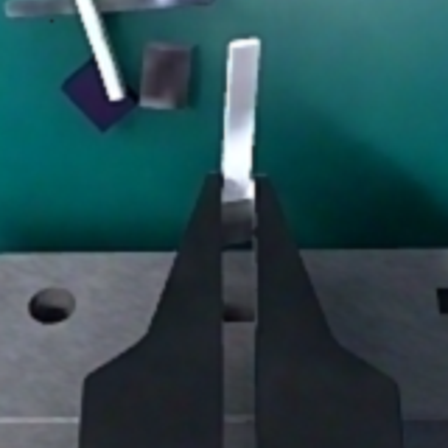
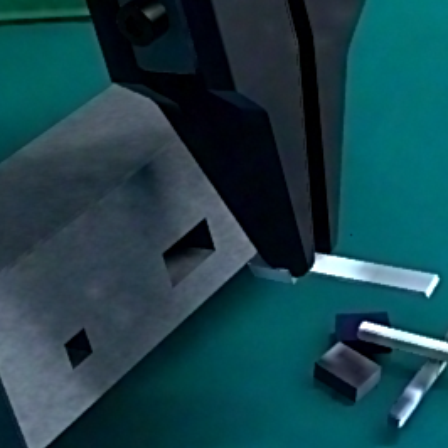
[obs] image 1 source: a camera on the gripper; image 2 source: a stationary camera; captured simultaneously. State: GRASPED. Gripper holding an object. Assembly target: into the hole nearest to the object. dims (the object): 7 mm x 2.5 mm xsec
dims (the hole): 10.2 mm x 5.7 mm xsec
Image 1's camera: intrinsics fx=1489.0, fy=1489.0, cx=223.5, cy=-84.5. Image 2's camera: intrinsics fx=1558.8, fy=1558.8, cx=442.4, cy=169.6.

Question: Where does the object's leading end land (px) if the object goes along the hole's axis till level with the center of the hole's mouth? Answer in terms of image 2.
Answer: (197, 242)
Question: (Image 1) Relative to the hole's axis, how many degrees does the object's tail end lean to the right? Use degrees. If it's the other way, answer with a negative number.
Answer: +4
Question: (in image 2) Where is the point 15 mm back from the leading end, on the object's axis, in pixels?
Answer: (350, 267)
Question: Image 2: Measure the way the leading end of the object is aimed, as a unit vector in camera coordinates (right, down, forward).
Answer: [-0.82, -0.11, 0.56]
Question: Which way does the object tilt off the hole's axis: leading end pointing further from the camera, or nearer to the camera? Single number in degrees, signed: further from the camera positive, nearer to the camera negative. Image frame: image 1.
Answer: 0
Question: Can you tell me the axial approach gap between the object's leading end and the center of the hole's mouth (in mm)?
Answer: 12 mm
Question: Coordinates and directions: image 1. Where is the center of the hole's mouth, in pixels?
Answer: (252, 303)
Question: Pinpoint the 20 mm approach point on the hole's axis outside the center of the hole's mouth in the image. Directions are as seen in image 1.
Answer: (250, 182)
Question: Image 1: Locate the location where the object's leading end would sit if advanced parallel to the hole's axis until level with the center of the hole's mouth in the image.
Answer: (236, 305)
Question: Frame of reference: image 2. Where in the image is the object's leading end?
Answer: (264, 251)
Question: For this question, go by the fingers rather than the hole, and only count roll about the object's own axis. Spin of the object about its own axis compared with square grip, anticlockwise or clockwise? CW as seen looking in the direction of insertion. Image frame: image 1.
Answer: anticlockwise
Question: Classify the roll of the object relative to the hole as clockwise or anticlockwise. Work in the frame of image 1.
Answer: anticlockwise
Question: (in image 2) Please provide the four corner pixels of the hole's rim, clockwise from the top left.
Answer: (161, 254), (205, 216), (215, 250), (172, 288)
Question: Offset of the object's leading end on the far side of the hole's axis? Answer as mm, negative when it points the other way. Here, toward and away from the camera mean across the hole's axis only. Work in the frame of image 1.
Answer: 0
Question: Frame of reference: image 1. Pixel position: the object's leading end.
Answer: (234, 235)
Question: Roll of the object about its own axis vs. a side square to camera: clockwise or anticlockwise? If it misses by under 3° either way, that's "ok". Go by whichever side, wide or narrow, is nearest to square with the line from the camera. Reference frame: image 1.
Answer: anticlockwise
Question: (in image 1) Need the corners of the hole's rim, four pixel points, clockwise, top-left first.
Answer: (210, 285), (294, 284), (296, 321), (209, 322)
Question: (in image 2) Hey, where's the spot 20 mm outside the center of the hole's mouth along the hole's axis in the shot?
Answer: (304, 268)
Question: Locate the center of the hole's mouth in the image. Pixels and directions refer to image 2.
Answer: (189, 252)
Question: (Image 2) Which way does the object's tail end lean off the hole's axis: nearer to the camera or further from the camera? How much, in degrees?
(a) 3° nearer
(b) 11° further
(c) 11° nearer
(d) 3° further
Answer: a
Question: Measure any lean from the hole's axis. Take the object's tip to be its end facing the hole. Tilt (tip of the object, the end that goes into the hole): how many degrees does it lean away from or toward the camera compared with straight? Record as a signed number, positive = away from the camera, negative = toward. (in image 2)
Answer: 3°
